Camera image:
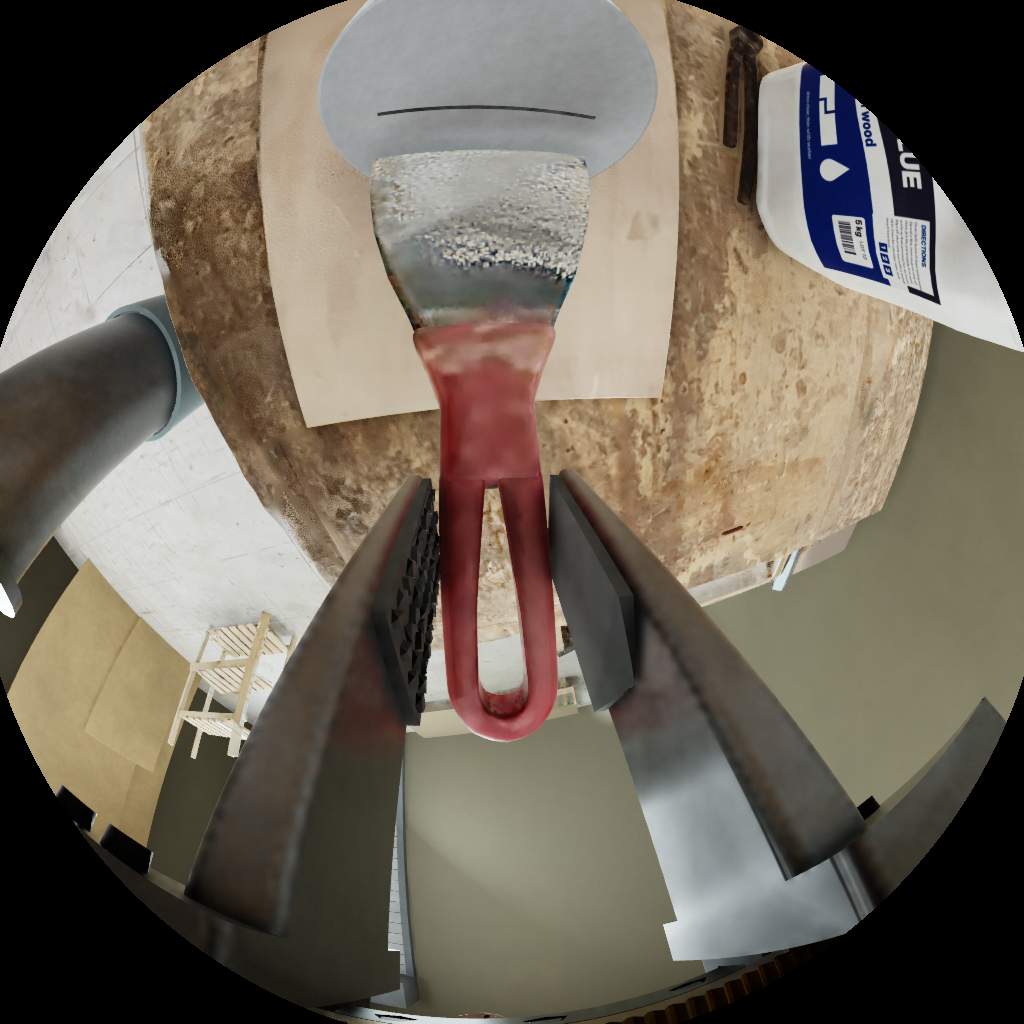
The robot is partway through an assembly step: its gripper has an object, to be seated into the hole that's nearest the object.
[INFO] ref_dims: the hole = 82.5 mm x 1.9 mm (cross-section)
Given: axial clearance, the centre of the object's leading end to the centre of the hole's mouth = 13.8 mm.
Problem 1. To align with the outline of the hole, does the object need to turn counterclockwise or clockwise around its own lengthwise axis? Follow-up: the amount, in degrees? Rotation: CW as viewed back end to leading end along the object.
Clockwise, 1°

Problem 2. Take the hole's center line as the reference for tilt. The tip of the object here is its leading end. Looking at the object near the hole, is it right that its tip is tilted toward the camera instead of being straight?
No

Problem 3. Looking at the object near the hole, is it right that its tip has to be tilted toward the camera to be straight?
Yes

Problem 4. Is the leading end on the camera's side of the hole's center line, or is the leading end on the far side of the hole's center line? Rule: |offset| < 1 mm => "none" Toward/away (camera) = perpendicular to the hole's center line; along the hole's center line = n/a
Far side

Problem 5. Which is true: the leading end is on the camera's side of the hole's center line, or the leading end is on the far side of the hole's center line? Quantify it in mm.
Far side, 13.8 mm

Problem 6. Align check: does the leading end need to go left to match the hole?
No
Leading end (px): [479, 150]
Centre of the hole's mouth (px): [488, 107]
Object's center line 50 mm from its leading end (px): [481, 233]
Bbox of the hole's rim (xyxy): [377, 105, 595, 117]
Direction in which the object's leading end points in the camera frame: [-0.05, -1.00, 0.00]
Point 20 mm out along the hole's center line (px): [489, 132]
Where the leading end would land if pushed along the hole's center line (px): [479, 132]
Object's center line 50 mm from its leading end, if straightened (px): [482, 240]
